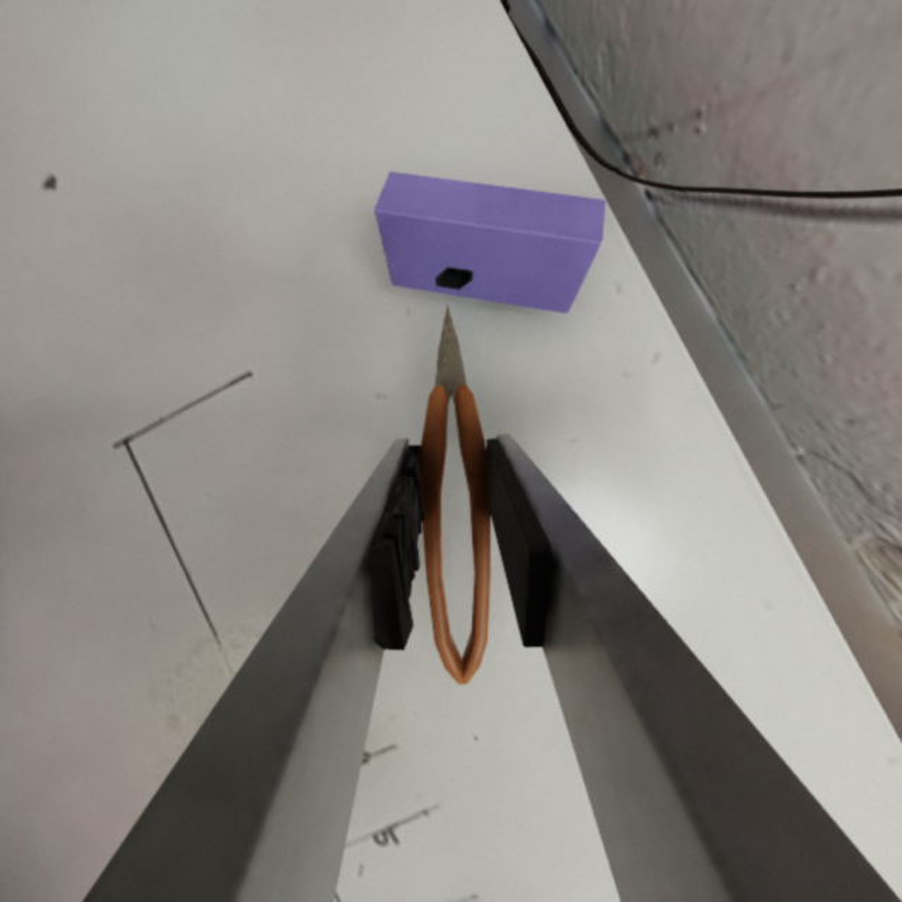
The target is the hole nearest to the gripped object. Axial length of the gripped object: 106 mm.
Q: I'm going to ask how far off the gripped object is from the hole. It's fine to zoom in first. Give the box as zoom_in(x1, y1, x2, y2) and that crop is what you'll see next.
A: zoom_in(340, 240, 510, 410)
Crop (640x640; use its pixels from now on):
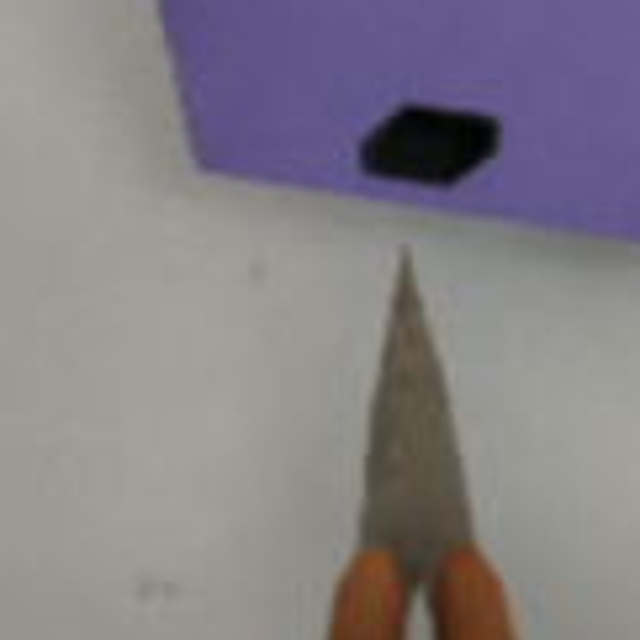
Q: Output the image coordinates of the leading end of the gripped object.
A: (403, 247)
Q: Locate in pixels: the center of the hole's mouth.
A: (428, 147)
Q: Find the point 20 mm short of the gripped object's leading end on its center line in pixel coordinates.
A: (414, 479)
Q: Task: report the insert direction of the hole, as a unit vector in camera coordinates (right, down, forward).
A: [0.21, -0.93, 0.30]
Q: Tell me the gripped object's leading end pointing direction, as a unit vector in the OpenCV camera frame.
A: [-0.04, -0.99, 0.12]
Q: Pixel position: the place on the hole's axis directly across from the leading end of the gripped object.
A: (397, 260)
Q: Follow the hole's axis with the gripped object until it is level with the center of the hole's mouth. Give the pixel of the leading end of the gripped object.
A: (434, 133)
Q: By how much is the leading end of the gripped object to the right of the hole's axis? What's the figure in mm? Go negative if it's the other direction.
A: 0
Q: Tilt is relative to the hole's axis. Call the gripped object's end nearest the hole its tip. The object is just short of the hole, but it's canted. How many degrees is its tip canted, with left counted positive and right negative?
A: +16°
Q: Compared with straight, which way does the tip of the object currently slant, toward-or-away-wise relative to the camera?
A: Toward the camera
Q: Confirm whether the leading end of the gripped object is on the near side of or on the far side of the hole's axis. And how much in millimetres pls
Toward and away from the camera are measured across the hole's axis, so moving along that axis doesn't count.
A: 2 mm to the near side
